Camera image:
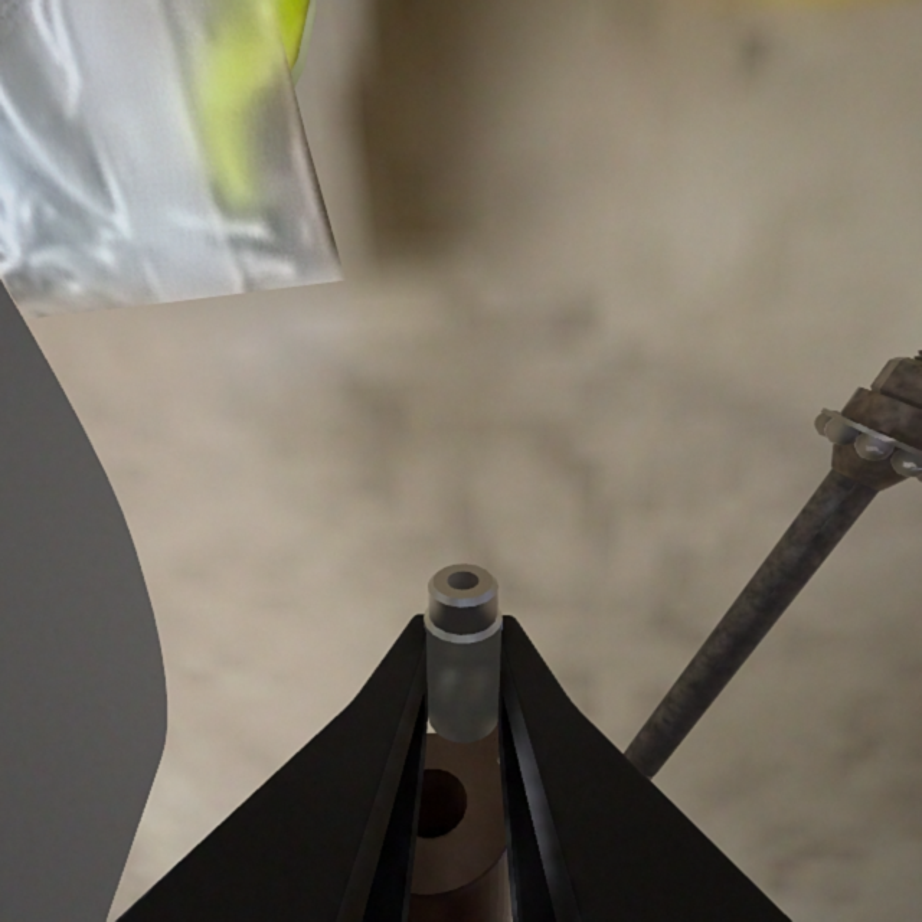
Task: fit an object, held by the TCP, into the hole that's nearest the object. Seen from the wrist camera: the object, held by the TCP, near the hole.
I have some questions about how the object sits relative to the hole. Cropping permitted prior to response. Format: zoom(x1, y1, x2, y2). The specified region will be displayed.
zoom(300, 372, 850, 922)
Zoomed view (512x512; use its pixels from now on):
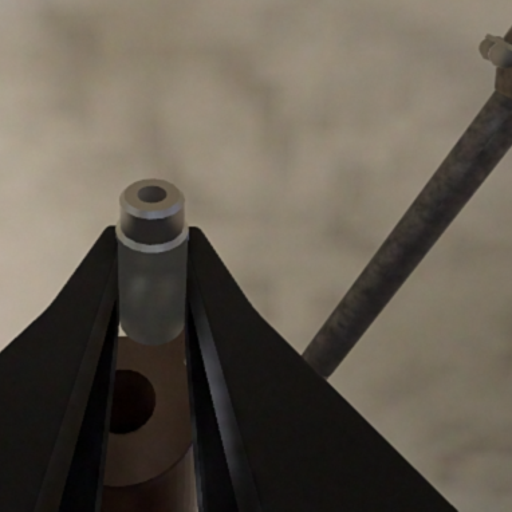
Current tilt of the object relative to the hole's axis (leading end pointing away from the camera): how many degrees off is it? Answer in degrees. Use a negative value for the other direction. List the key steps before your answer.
If it were straight, the object would be seen about 44° from end-on
It's seen about 42° from end-on
Its rear end leans 44 - 42 = 2° closer to the camera, so its leading end points farther from the camera
So: +2
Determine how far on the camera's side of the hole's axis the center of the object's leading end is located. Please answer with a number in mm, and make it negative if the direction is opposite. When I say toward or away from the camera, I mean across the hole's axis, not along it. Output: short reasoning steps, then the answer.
Leading end at [152, 322], hole at [122, 399]
Gap along the axis ≈ 28.8 mm
Pushed straight in, it lands at [153, 414]
Its miss has a component of 17.1 px closer to the camera
Scale that way ≈ 3.92 px/mm
Offset = 17.1 / 3.92 = 4.4 mm
So: +4.4
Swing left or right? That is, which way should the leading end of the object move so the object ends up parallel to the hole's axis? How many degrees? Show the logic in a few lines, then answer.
Leading end at [152, 322]
30 mm back along its center line: [152, 210]
If it were straight, that would be at [151, 207]
The difference has a component of 0.6 px right
At about 4.94 px/mm, that's 0.6 / 4.94 = 0.1 mm
Its rear end leans asin(0.1 / 30) = 0° that way
So: 0°
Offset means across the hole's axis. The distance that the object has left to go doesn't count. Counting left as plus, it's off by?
-7.6 mm
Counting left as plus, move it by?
7.6 mm
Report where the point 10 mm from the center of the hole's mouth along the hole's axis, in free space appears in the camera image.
[121, 369]
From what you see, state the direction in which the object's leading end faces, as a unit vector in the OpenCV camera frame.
[0.00, 0.93, 0.36]
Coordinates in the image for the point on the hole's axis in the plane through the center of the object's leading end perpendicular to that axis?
[118, 309]
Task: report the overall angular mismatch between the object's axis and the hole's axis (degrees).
2
